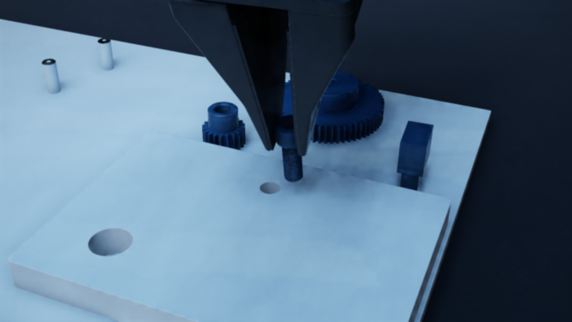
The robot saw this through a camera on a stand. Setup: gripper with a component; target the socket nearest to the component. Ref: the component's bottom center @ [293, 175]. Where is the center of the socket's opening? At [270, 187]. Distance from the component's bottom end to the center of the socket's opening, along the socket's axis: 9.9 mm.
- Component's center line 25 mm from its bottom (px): [290, 129]
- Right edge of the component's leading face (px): [303, 175]
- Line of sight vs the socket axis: 55°
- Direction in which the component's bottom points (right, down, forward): [0.06, 0.75, 0.66]
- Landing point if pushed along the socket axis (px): [293, 194]
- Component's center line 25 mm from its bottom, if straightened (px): [294, 124]
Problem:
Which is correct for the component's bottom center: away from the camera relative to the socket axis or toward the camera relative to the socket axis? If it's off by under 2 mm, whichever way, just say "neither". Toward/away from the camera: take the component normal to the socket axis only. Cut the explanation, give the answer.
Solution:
Toward
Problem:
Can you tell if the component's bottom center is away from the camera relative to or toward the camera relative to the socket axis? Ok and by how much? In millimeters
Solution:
Toward, 5.1 mm
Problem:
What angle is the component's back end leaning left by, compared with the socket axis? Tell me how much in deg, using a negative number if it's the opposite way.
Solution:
4
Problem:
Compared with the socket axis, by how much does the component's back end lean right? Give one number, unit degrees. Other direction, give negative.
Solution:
-4
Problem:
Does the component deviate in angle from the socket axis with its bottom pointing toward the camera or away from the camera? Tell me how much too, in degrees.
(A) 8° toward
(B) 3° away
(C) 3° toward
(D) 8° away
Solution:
D
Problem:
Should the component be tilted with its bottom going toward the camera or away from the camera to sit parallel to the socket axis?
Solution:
Toward
